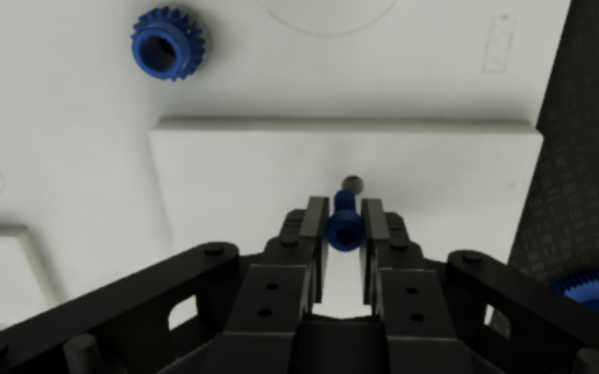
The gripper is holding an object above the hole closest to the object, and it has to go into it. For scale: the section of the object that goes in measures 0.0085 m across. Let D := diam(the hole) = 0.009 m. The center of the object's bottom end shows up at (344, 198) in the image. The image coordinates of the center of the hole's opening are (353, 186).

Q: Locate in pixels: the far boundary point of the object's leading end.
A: (346, 207)
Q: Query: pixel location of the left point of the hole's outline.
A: (341, 187)
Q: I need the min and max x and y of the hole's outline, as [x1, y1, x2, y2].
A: [341, 175, 364, 195]
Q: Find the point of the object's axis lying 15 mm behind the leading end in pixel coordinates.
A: (345, 216)
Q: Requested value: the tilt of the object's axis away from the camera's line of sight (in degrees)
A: 27
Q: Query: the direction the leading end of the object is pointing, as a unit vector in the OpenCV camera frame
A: [-0.03, -0.52, 0.85]
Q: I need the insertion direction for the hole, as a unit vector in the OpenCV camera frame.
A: [-0.09, -0.56, 0.83]
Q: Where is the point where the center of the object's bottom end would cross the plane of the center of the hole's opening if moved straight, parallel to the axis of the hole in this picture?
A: (343, 189)
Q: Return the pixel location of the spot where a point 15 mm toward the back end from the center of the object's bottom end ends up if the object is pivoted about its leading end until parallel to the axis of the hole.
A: (347, 218)
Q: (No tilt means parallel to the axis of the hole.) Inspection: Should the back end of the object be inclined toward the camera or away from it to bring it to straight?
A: The back end should be inclined 3° away from the camera.
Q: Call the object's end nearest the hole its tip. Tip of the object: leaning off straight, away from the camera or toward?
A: Away
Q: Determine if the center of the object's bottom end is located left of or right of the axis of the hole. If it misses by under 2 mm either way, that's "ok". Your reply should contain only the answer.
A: left
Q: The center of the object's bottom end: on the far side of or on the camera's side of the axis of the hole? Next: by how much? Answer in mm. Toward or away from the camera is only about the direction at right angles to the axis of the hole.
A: 1.0 mm to the far side
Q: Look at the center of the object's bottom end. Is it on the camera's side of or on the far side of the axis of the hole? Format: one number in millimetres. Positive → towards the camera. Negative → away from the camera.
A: -1.0
